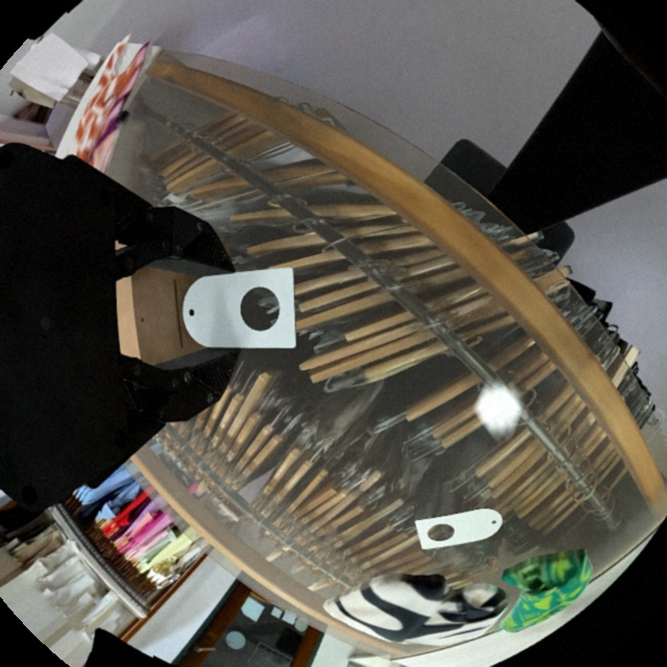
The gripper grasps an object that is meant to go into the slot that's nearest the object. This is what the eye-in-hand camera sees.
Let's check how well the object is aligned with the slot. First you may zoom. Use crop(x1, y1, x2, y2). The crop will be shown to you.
crop(150, 230, 320, 400)
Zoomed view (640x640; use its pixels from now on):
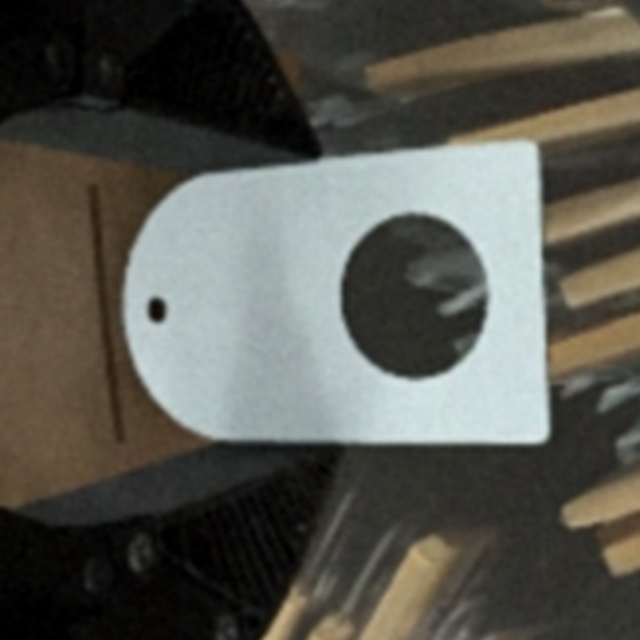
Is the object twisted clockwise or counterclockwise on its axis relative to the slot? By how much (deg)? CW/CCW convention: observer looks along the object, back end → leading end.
4° clockwise
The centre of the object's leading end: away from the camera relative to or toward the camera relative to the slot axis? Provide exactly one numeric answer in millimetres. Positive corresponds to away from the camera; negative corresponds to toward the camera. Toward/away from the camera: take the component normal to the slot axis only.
+5
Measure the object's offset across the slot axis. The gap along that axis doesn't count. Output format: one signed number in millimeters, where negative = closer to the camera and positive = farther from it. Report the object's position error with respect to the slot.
5
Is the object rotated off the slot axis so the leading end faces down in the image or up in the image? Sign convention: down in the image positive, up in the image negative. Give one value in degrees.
-1
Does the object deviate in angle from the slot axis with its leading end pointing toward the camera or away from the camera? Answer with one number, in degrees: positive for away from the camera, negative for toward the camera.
-5
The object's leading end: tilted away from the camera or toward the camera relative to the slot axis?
toward
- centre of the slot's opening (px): (104, 313)
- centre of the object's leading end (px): (125, 312)
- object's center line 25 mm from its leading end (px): (225, 306)
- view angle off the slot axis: 43°
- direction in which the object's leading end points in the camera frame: [-0.98, 0.01, 0.20]
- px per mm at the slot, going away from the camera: 3.6
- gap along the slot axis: 1 mm
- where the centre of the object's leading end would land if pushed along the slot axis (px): (120, 312)
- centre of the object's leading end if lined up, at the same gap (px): (109, 313)
